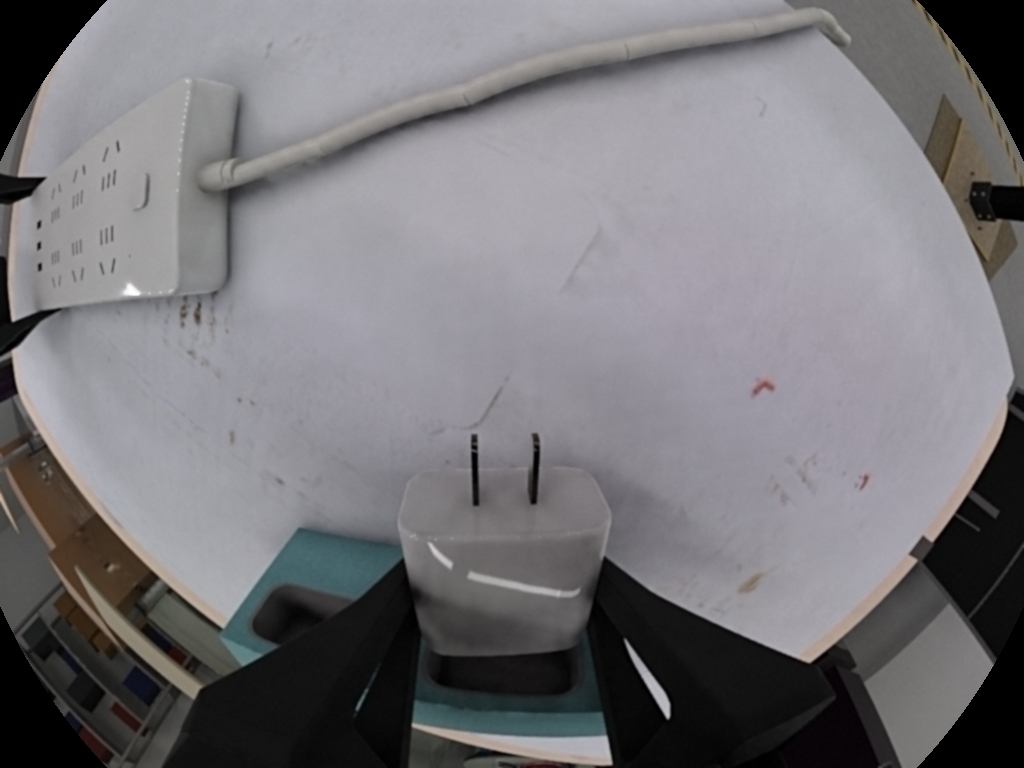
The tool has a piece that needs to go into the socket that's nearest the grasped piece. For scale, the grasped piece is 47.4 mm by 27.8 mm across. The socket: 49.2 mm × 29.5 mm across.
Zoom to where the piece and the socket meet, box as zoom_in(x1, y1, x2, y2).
zoom_in(280, 260, 720, 700)
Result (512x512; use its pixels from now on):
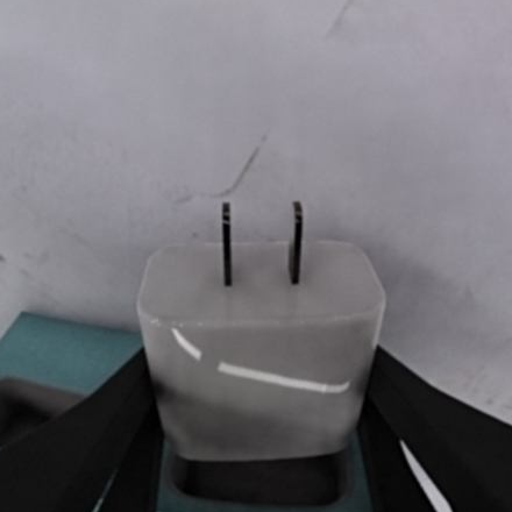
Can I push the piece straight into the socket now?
No. Twist the piece 9° clockwise, as seen from its tail end. Shift the piece 3 mm toward the camera. Then guide it straight in.
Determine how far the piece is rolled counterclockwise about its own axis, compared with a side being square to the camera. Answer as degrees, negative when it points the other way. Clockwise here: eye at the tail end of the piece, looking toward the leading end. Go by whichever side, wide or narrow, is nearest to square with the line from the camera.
+4
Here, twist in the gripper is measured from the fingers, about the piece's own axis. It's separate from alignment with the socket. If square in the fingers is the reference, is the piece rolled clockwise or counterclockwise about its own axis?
Counterclockwise
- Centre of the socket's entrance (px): (260, 460)
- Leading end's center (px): (259, 420)
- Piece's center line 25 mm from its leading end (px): (259, 358)
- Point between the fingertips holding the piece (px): (258, 357)
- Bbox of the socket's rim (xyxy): [165, 414, 348, 506]
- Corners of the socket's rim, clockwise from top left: (186, 414), (344, 424), (348, 506), (165, 493)
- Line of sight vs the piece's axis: 36°
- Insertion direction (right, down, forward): [0.00, 0.94, 0.33]
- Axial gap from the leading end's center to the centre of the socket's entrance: 18 mm
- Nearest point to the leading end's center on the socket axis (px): (259, 428)
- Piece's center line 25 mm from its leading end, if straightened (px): (257, 359)
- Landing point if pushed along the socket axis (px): (259, 453)
